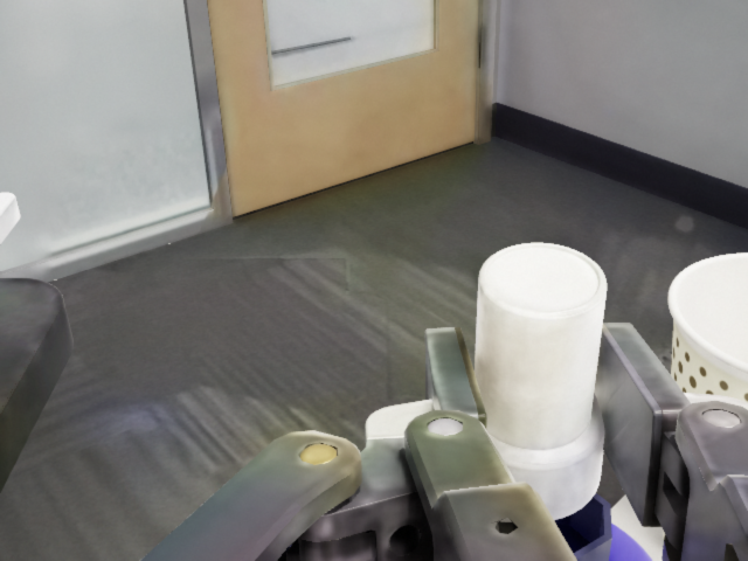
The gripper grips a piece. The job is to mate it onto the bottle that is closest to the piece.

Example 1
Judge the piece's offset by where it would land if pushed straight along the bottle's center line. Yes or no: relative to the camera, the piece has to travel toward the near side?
Yes
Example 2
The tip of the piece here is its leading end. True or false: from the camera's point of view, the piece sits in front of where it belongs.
False
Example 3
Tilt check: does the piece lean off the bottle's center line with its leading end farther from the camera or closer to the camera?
farther
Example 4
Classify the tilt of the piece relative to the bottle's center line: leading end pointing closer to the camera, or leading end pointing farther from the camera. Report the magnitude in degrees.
7 degrees farther
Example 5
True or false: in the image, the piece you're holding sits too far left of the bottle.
True
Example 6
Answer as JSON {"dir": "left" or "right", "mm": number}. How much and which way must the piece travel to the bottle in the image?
{"dir": "right", "mm": 6.0}
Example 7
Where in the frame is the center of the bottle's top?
(553, 513)
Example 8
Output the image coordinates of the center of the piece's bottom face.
(526, 465)
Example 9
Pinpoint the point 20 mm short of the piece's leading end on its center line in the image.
(532, 392)
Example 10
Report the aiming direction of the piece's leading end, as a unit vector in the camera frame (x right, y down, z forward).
[0.04, 0.80, 0.59]
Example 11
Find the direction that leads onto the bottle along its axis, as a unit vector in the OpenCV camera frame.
[0.03, 0.87, 0.49]
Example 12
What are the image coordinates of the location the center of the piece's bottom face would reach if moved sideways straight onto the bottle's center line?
(555, 497)
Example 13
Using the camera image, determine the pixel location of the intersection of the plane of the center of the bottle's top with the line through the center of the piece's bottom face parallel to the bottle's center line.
(525, 481)
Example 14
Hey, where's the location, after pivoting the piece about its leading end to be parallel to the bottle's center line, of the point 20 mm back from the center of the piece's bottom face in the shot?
(532, 384)
